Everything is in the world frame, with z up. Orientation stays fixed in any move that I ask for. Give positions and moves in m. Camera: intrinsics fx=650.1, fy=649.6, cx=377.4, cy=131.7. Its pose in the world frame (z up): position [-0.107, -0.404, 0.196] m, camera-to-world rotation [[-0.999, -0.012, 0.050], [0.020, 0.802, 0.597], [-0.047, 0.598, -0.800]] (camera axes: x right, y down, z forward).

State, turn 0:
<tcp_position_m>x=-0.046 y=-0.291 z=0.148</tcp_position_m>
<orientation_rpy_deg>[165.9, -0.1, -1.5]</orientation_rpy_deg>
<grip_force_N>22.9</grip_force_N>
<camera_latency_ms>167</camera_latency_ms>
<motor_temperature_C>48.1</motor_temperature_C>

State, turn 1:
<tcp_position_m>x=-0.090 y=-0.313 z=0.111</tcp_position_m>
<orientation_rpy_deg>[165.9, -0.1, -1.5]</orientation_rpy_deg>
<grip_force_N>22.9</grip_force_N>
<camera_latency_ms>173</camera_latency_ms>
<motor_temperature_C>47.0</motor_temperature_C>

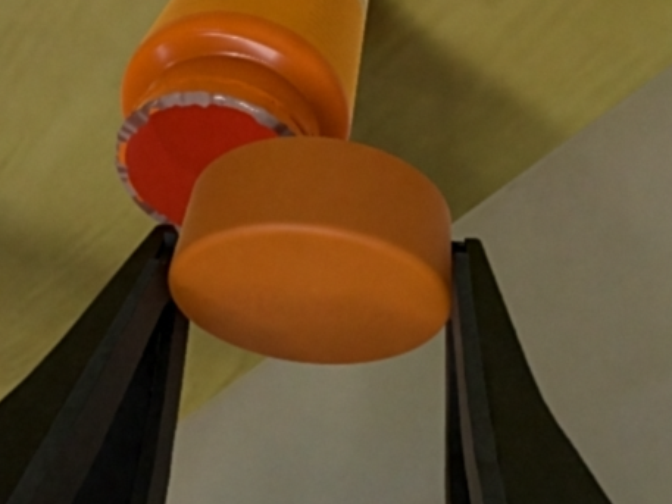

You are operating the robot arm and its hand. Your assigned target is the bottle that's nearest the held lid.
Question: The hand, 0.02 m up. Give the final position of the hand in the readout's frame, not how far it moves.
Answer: x=-0.090 y=-0.313 z=0.131
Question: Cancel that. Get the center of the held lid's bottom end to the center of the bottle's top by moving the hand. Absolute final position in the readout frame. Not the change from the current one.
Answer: x=-0.068 y=-0.318 z=0.103
